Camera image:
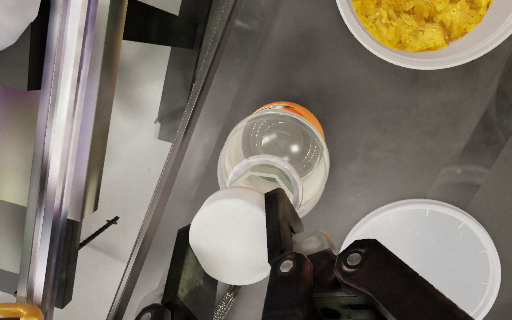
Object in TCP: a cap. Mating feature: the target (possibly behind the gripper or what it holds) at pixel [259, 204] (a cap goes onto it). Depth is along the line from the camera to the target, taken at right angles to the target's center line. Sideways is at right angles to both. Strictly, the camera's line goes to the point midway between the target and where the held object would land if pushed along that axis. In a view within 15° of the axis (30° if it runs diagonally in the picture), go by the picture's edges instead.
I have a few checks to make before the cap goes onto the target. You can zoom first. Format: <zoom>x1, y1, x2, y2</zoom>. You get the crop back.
<zoom>170, 110, 330, 270</zoom>
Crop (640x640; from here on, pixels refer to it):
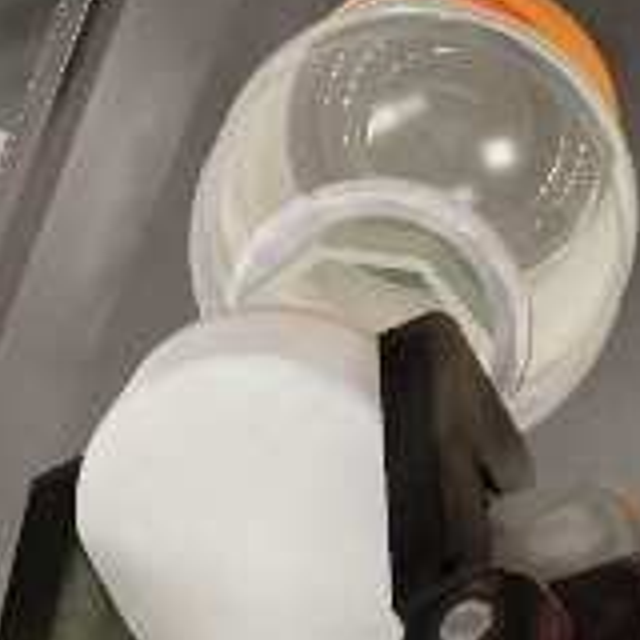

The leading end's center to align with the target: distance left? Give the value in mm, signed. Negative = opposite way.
-3.4

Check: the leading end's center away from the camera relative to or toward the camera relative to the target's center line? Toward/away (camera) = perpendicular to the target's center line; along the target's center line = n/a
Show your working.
Leading end at (284, 471), target at (358, 377)
Gap along the axis ≈ 14.4 mm
Pushed straight on, it lands at (306, 419)
Its miss has a component of 58.7 px away from the camera
Scale that way ≈ 8.96 px/mm
Offset = 58.7 / 8.96 = 6.6 mm
Answer: Away
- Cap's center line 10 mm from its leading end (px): (263, 516)
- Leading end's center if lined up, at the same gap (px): (341, 425)
